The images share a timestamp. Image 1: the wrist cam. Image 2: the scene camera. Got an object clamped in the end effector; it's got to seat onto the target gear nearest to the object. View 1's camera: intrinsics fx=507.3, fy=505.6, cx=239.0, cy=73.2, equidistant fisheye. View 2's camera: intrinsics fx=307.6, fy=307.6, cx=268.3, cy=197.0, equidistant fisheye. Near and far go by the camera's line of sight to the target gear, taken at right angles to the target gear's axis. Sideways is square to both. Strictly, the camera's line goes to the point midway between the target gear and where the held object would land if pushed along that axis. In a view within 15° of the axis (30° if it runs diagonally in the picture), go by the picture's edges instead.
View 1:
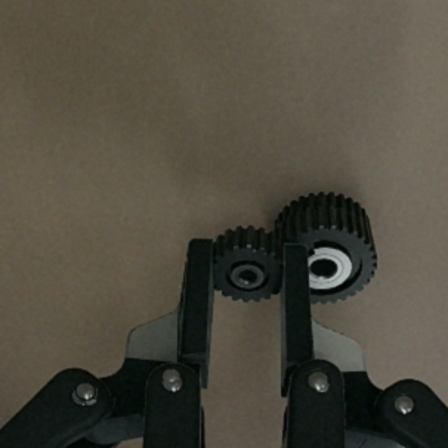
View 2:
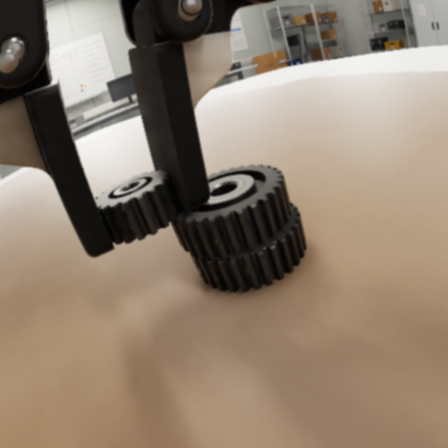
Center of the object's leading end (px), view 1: (249, 254)
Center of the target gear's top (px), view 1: (323, 269)
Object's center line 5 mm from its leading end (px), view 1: (248, 265)
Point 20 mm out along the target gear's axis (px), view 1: (325, 319)
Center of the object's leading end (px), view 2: (144, 220)
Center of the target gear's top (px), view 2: (223, 188)
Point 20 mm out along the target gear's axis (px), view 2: (200, 116)
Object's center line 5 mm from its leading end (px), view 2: (136, 203)
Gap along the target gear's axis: 0 mm
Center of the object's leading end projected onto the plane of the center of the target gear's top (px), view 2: (144, 221)
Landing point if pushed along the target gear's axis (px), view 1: (249, 253)

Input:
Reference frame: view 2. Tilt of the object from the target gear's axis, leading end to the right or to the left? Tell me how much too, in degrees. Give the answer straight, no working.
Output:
Left, 1 degree

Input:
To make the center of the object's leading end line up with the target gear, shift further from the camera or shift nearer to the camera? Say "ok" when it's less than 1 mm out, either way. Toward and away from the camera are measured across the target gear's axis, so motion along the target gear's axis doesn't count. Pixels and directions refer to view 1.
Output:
Further

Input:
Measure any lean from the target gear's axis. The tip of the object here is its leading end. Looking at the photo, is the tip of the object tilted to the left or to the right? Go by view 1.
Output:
To the left.

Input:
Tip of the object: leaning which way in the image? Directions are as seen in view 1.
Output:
Left

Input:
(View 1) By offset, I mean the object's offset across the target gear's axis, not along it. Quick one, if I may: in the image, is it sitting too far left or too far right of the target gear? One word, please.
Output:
left

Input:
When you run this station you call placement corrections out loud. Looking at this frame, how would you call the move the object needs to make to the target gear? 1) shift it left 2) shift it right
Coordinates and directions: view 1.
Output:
2
